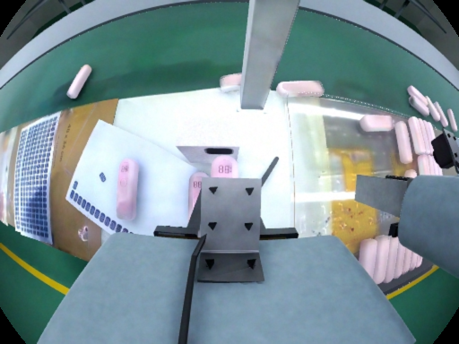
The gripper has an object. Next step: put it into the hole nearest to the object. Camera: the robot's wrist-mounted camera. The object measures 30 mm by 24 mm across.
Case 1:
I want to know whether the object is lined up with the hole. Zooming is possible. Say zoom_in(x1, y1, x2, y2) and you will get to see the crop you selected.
zoom_in(160, 110, 260, 210)
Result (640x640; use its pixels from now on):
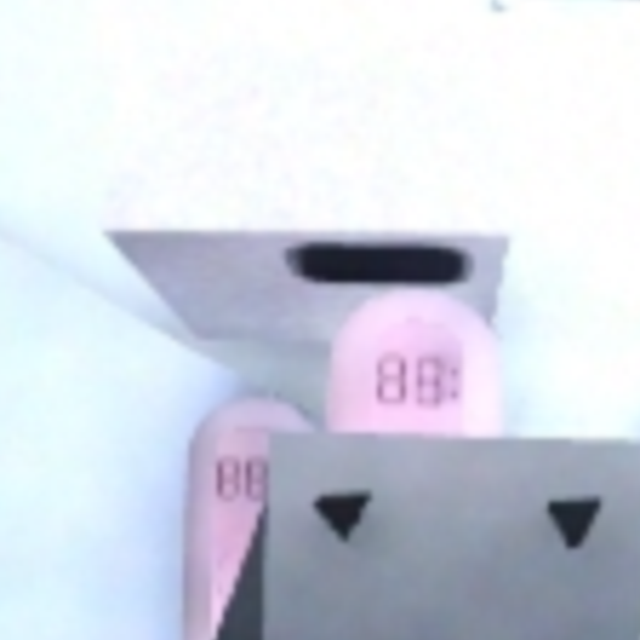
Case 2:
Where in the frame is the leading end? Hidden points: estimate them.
[415, 305]
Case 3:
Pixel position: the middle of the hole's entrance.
[379, 265]
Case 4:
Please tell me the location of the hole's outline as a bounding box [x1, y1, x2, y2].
[293, 245, 462, 284]
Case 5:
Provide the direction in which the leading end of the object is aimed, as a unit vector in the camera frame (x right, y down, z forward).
[0.02, -0.95, 0.30]
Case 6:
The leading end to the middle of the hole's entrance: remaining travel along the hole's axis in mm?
7.8 mm
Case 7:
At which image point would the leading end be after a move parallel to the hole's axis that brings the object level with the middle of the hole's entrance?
[417, 263]
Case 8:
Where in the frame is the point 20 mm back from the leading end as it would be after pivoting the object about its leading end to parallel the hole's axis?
[412, 414]
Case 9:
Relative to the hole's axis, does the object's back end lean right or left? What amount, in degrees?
0.0°
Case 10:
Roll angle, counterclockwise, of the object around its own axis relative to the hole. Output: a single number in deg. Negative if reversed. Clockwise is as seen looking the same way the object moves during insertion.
-4.8
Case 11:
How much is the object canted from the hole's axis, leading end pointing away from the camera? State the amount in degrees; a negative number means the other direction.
7.7
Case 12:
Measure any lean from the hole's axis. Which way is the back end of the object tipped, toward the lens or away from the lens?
Toward the lens
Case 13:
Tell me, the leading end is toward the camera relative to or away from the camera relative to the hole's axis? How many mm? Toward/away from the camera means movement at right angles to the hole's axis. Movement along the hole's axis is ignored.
Can't tell exactly from this view: somewhere between 6.0 mm toward and 10.0 mm away. I'd look again from closer, or from another side.
